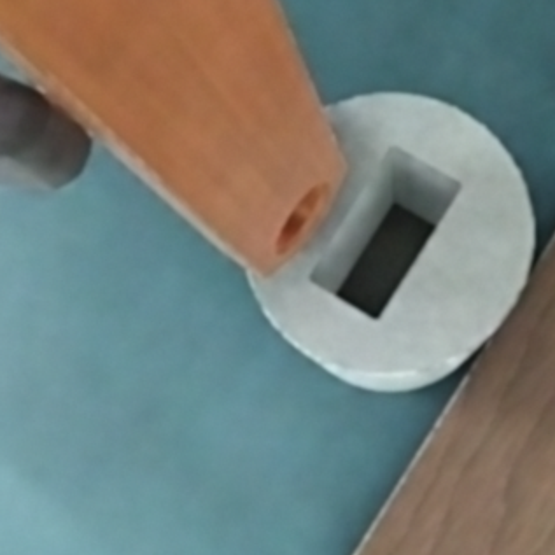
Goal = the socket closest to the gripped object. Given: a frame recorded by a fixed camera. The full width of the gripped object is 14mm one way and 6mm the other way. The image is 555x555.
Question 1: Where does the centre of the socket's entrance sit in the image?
[384, 232]

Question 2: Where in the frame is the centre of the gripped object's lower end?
[289, 218]

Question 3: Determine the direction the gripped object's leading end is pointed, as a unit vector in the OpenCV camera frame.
[0.25, 0.13, 0.96]

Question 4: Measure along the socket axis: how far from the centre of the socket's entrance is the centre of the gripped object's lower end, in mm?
Can't tell exactly from nearly end-on: probably 0 to 8 mm. A look from the side would settle it.

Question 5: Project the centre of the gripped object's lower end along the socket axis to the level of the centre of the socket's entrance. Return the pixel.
[290, 218]

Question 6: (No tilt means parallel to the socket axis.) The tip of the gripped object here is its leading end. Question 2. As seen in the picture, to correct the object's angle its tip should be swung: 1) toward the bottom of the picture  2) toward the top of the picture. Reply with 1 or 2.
2

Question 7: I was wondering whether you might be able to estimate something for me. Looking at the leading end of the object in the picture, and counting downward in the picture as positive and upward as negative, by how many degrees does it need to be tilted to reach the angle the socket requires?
-3°

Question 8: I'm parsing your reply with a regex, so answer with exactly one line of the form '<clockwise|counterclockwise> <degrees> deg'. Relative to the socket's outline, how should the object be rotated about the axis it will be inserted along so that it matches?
counterclockwise 4 deg

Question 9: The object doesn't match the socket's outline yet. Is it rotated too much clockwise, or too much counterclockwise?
It's rotated too much clockwise.

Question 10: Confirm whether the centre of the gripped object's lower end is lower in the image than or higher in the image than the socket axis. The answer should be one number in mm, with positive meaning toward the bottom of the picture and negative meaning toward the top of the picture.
-1.8

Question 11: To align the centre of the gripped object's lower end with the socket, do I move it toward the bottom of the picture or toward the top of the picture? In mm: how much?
down, 1.8 mm
